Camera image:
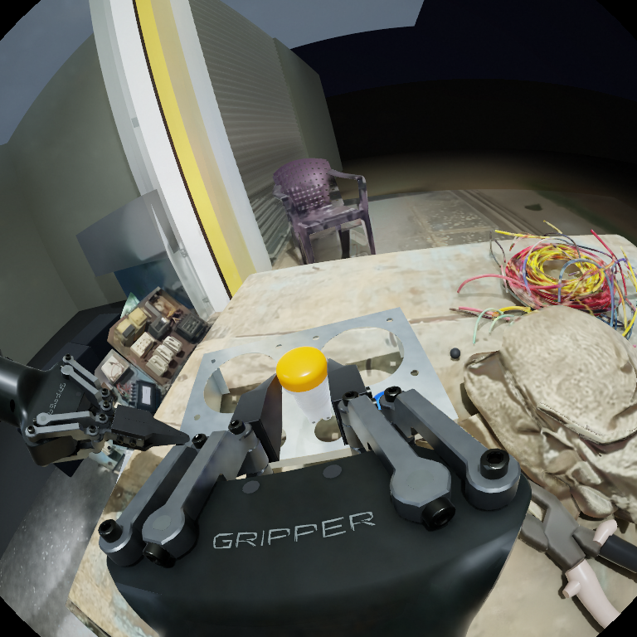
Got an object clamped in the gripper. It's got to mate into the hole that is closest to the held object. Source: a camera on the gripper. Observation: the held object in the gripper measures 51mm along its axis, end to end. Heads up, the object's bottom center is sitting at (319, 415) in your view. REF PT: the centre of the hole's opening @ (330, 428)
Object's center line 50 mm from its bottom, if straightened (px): (297, 359)
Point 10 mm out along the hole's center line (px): (326, 420)
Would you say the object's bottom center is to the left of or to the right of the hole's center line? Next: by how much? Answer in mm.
Left, 3.0 mm
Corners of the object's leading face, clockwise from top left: (307, 412), (328, 405), (332, 419), (311, 426)
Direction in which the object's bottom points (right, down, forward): [0.22, 0.79, 0.57]
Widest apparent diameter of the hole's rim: 33 px
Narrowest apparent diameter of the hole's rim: 26 px
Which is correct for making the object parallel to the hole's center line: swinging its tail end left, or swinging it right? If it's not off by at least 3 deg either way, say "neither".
neither
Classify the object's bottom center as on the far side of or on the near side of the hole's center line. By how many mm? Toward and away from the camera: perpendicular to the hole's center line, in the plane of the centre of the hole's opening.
Far side, 2.4 mm
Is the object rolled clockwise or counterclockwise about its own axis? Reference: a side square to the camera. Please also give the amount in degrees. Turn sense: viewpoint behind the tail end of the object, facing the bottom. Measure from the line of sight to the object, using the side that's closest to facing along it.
Clockwise, 4 deg
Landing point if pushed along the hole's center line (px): (324, 427)
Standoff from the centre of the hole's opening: 13.6 mm
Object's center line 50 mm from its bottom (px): (298, 360)
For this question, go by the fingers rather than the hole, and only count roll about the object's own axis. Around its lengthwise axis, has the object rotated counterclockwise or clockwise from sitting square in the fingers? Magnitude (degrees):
Counterclockwise, 4 deg
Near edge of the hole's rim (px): (335, 440)
